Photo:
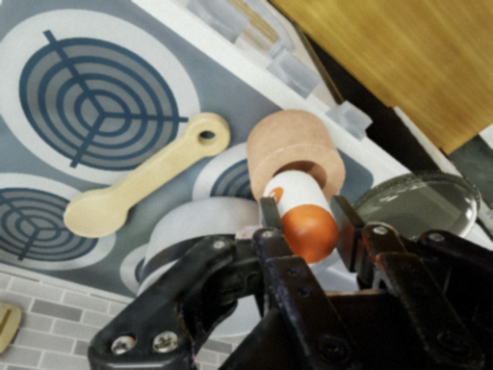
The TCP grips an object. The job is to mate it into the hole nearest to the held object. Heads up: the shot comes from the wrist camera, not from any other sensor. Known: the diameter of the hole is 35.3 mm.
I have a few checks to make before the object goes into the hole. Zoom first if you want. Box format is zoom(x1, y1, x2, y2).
zoom(190, 120, 400, 330)
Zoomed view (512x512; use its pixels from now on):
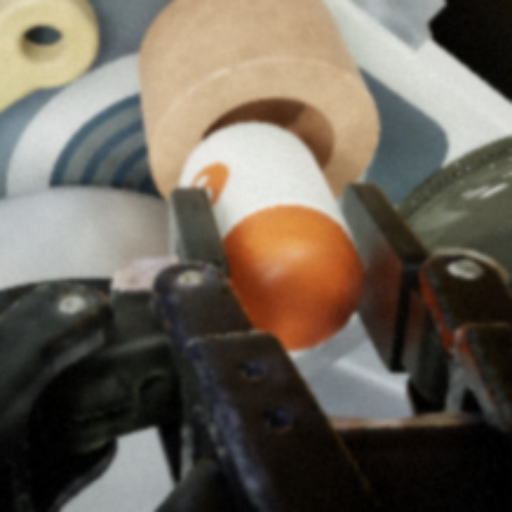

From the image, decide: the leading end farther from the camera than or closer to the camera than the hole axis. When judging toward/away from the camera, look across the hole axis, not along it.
farther

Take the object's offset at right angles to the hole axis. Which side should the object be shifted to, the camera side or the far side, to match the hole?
The camera side, 2.0 mm.

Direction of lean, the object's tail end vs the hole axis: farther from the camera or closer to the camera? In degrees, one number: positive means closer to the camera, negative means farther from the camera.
24

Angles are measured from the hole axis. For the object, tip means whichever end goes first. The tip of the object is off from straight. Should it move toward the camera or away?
toward
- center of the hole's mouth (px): x=264, y=153
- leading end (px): x=248, y=186
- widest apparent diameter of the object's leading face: 138 px
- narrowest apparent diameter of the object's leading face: 126 px
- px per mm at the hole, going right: 4.0
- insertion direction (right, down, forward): [-0.08, -0.68, 0.73]
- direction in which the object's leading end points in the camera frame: [-0.03, -0.33, 0.94]
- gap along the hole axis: 7.7 mm
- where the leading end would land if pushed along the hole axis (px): x=242, y=165
